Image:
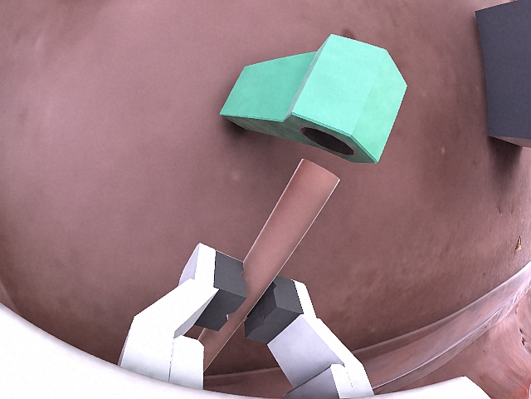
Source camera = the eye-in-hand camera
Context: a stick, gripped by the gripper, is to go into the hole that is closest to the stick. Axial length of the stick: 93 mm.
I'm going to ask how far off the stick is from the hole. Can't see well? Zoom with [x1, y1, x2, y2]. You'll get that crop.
[230, 40, 510, 320]
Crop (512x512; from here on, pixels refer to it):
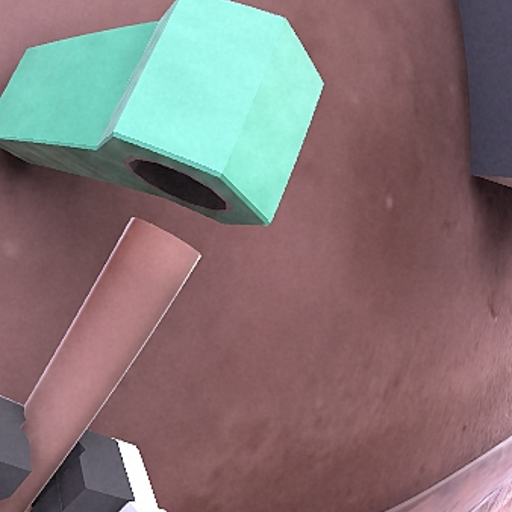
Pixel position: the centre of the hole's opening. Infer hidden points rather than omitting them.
(177, 185)
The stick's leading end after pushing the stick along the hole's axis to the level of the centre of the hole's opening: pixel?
(189, 186)
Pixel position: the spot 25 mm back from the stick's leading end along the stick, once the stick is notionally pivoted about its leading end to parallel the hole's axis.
(94, 383)
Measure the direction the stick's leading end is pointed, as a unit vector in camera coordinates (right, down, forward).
[0.48, -0.87, -0.11]
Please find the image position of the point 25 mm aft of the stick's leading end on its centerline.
(85, 378)
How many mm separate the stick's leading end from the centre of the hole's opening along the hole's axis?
8 mm
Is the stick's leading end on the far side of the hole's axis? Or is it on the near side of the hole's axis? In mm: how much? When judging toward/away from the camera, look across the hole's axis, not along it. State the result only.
3 mm to the near side
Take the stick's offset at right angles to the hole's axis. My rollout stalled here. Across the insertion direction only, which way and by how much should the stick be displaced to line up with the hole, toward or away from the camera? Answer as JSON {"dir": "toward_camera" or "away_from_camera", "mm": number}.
{"dir": "away_from_camera", "mm": 3}
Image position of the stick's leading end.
(166, 236)
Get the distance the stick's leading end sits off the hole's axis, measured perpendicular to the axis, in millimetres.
4
